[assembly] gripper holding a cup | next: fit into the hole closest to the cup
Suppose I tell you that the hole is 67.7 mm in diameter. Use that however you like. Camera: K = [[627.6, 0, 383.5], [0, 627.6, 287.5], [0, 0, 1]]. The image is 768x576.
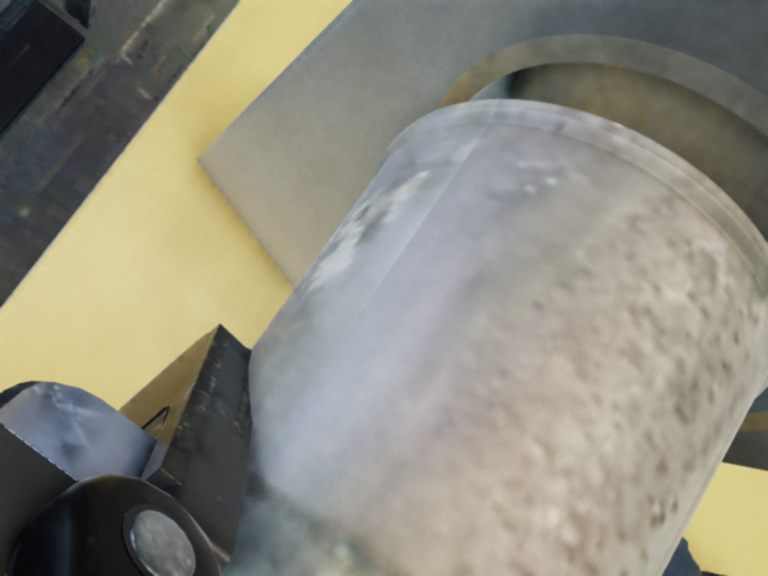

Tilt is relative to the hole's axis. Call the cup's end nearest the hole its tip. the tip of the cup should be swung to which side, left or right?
right

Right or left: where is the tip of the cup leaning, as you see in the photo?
left

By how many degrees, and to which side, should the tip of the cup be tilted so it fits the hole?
7.8° to the right

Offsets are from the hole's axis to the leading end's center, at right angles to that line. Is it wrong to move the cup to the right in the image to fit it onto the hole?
No

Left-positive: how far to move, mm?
-4.3 mm

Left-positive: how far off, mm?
4.3 mm

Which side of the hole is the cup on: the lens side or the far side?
the far side

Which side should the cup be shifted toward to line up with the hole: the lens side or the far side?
the lens side

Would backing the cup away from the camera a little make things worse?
Yes
